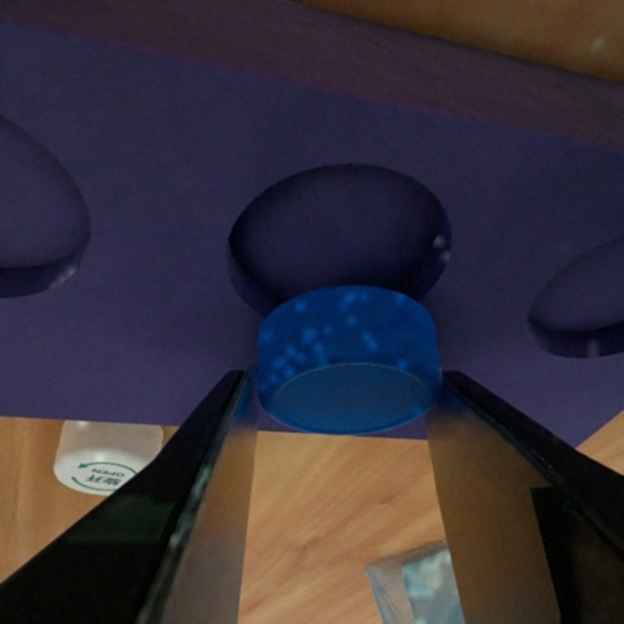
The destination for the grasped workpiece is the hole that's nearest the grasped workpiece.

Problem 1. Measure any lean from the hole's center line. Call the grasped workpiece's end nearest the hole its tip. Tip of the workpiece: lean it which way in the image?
Left
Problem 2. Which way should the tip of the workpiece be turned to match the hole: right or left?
Left
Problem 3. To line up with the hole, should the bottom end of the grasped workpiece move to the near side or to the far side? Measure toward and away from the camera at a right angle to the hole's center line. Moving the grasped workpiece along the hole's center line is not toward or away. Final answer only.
Near side
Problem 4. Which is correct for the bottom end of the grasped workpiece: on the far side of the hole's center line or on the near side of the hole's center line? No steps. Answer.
Far side
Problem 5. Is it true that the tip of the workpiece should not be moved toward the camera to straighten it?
Yes
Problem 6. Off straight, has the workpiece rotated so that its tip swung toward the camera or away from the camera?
Toward the camera
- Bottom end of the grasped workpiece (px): (345, 339)
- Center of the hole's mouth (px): (339, 261)
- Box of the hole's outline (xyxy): [226, 163, 451, 332]
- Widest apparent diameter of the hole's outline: 228 px
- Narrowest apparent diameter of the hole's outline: 166 px
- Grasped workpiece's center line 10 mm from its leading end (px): (349, 391)
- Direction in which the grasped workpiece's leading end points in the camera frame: [-0.02, -0.81, 0.59]
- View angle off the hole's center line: 44 degrees
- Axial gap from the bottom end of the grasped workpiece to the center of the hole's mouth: 5.5 mm
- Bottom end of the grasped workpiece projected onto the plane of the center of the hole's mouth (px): (342, 316)
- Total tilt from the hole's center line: 6 degrees
